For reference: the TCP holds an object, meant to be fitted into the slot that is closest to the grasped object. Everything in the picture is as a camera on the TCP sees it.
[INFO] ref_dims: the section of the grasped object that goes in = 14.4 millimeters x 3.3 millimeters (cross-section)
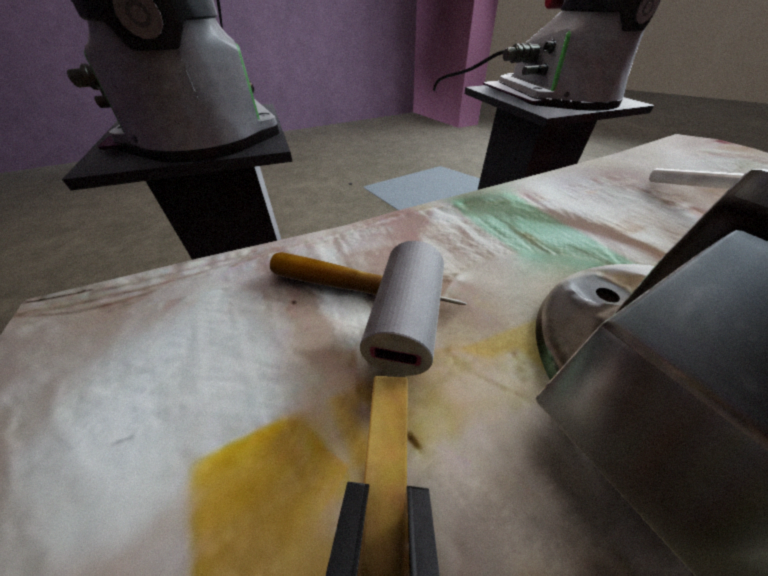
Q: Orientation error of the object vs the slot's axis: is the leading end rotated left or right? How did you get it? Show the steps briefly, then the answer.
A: Leading end at (390, 377)
50 mm back along its center line: (382, 541)
If it were straight, that would be at (355, 536)
The difference has a component of 28.3 px right
At about 3.47 px/mm, that's 28.3 / 3.47 = 8.2 mm
Its tail end leans asin(8.2 / 50) = 9° that way, so its leading end points left
=> Left

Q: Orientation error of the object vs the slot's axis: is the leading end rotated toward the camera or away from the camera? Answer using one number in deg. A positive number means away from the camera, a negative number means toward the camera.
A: -8

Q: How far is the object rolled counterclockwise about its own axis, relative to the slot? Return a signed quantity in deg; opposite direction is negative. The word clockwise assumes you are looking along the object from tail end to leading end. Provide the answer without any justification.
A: -3

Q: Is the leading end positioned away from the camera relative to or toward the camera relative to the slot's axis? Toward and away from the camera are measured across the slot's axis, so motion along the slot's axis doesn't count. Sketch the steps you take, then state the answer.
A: Leading end at (390, 377), slot at (395, 356)
Gap along the axis ≈ 8.6 mm
Pushed straight in, it lands at (394, 358)
Its miss has a component of 2.4 px away from the camera
Scale that way ≈ 1.27 px/mm
Offset = 2.4 / 1.27 = 1.9 mm
=> Away

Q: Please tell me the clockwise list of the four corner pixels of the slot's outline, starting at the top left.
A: (374, 347), (417, 355), (416, 364), (374, 356)

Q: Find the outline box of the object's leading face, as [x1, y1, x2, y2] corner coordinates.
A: [374, 374, 407, 379]

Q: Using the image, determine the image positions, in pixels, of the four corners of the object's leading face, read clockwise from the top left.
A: (374, 374), (407, 376), (407, 379), (374, 377)

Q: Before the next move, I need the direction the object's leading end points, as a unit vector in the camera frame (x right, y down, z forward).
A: [0.07, -0.80, 0.59]

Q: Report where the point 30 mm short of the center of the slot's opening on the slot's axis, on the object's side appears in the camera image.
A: (378, 430)
